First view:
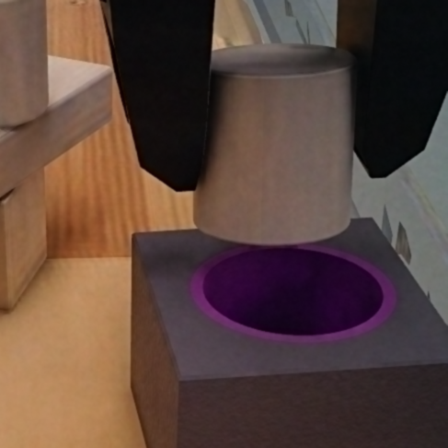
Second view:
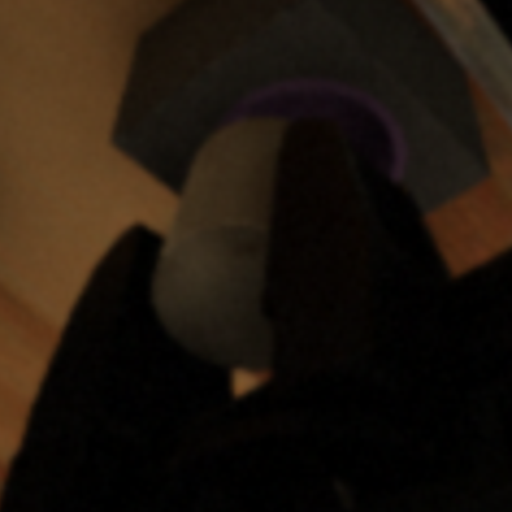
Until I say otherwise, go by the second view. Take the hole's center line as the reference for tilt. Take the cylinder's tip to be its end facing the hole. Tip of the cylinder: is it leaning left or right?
Right.

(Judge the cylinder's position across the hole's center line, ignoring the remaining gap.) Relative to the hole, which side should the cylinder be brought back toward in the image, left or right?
Right

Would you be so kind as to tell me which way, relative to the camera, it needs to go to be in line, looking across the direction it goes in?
Away from the camera

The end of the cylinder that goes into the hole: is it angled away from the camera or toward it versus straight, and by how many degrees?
Away from the camera, 6°

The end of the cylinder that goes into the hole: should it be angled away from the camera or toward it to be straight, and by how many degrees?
Toward the camera, 6°
